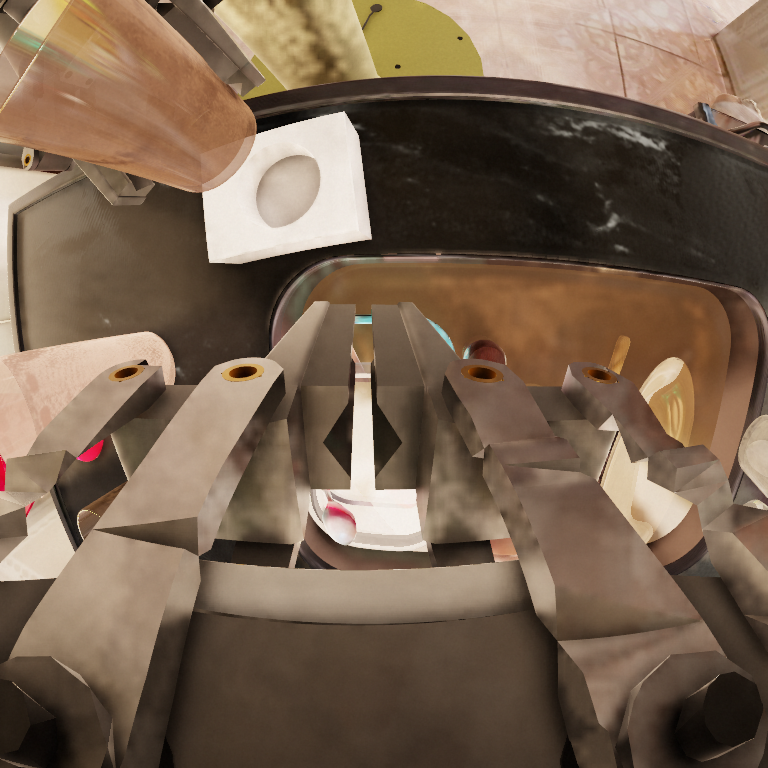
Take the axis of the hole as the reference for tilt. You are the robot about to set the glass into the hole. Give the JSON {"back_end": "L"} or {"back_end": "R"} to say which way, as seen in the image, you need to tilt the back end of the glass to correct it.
{"back_end": "R"}
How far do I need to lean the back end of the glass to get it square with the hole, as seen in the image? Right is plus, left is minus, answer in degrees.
4.8°
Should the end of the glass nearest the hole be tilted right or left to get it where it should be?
left
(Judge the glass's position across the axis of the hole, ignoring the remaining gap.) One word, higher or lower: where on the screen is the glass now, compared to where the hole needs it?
higher
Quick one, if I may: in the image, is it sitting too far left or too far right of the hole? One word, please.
left
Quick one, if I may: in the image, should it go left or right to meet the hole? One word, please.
right
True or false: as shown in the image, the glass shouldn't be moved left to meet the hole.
True
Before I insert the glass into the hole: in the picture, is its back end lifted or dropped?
Lifted
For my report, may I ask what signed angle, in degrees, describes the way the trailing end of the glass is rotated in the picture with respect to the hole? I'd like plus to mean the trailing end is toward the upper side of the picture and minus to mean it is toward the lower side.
+7.8°
